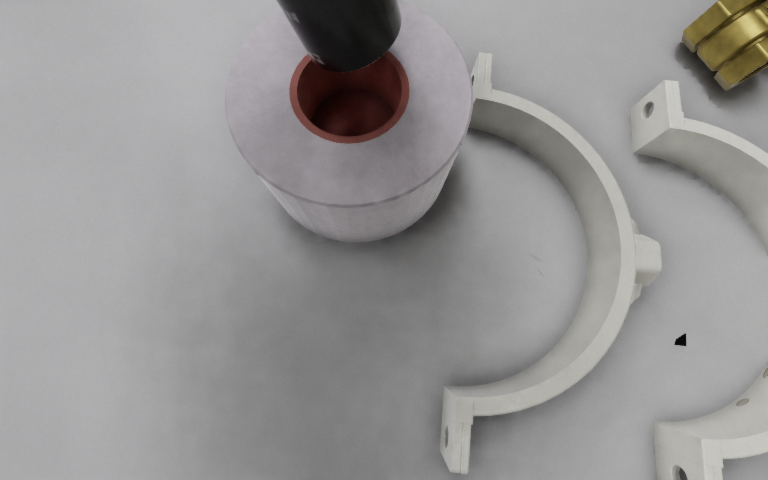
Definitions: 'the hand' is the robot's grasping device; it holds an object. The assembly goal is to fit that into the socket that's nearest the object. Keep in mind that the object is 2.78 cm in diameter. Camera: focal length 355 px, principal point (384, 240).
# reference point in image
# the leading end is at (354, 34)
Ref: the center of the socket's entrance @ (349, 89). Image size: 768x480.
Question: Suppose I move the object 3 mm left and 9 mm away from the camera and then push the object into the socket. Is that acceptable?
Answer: Not yet. That move goes the wrong way. Swing the object's top 16 degrees right and 6 degrees towards the camera, pivoting on its leading end. Move the object 3 mm left and 9 mm towards the camera. Then push it straight in.
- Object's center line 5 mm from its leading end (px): (347, 19)
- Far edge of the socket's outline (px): (345, 45)
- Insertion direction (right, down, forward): [-0.01, 0.23, 0.97]
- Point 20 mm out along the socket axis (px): (342, 37)
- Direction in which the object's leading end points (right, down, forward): [0.27, 0.30, 0.92]
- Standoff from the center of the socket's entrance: 11 mm
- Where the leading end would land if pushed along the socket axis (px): (356, 62)
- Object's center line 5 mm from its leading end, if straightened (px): (353, 19)
